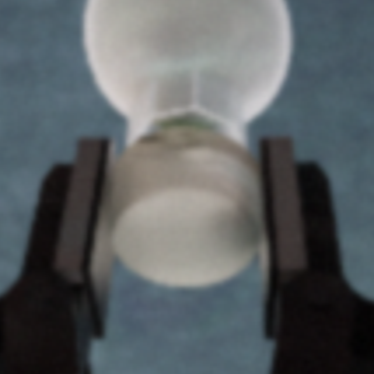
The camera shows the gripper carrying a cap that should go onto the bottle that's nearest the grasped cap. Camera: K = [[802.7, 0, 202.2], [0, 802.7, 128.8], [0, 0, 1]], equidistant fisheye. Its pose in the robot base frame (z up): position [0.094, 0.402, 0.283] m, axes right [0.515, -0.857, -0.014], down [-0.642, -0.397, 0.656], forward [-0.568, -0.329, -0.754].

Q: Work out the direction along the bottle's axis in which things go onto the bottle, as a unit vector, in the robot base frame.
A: [0.00, 0.00, -1.00]
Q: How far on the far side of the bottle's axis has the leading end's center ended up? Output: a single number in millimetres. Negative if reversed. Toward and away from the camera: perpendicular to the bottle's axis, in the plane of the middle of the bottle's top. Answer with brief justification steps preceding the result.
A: Leading end at (187, 182), bottle at (187, 151)
Gap along the axis ≈ 7.6 mm
Pushed straight on, it lands at (188, 157)
Its miss has a component of 6.4 px further from the camera
Scale that way ≈ 3.34 px/mm
Offset = 6.4 / 3.34 = 1.9 mm
=> 1.9
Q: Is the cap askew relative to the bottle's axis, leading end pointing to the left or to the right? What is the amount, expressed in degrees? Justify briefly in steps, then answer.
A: Leading end at (187, 182)
10 mm back along its center line: (185, 217)
If it were straight, that would be at (185, 216)
The difference has a component of 0.4 px to the left
At about 4.9 px/mm, that's 0.4 / 4.9 = 0.1 mm
Its tail end leans asin(0.1 / 10) = 1° that way, so its leading end points to the right
=> Right, 1°
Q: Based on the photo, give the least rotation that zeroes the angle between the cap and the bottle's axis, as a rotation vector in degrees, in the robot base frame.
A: [0, 1, 0]
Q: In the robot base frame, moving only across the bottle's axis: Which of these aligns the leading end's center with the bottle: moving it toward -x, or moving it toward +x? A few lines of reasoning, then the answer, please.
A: Move to the right ≈ -0.1 mm, along [0.48, -0.88, 0.00]
Move further from the camera ≈ -1.9 mm, along [-0.88, -0.48, 0.00]
x: -0.1 × 0.48 + -1.9 × -0.88 = 1.6 mm
=> +x
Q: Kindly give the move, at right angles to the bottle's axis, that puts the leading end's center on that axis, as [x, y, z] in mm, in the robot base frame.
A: [1.6, 1.0, 0.0]
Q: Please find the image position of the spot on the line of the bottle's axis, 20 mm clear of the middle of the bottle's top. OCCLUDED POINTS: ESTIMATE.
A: (185, 218)
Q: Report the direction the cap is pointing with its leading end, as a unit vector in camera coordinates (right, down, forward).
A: [0.02, -0.66, 0.75]
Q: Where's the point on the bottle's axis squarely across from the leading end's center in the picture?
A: (186, 175)
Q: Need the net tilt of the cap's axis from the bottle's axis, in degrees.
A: 1°
